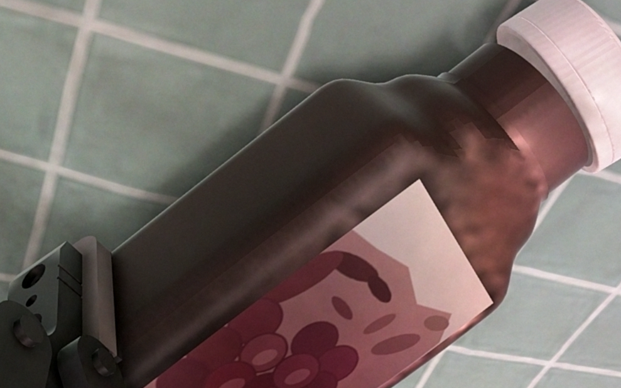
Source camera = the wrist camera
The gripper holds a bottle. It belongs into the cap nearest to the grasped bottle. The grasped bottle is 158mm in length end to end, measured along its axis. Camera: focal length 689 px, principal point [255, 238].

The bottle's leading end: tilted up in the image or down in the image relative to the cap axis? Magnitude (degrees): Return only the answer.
6° up
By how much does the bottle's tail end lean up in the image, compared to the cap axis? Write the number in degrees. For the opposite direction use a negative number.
-6
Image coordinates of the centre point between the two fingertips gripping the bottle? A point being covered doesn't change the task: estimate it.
[155, 345]
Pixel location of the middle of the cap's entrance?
[545, 100]
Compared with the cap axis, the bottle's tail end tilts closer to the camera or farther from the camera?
Closer
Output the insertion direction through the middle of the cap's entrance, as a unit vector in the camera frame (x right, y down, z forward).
[0.83, -0.52, -0.22]
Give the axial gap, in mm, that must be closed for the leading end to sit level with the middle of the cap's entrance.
4 mm
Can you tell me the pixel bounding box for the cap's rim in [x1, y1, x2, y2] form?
[501, 31, 593, 167]
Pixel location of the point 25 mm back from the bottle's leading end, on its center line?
[443, 174]
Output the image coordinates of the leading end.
[531, 107]
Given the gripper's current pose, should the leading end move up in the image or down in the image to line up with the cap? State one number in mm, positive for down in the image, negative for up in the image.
0
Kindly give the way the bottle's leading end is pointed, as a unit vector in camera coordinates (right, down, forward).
[0.79, -0.61, -0.08]
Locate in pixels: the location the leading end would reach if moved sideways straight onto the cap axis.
[529, 109]
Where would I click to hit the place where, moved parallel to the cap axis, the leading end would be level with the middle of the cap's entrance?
[547, 97]
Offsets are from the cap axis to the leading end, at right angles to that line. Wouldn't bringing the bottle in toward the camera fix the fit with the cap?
No
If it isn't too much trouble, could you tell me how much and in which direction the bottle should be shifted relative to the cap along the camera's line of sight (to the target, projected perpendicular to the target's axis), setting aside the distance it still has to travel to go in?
4 mm away from the camera
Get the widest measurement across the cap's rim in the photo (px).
158
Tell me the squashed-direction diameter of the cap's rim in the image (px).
38
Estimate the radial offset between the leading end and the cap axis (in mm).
4
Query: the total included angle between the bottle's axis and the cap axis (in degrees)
10
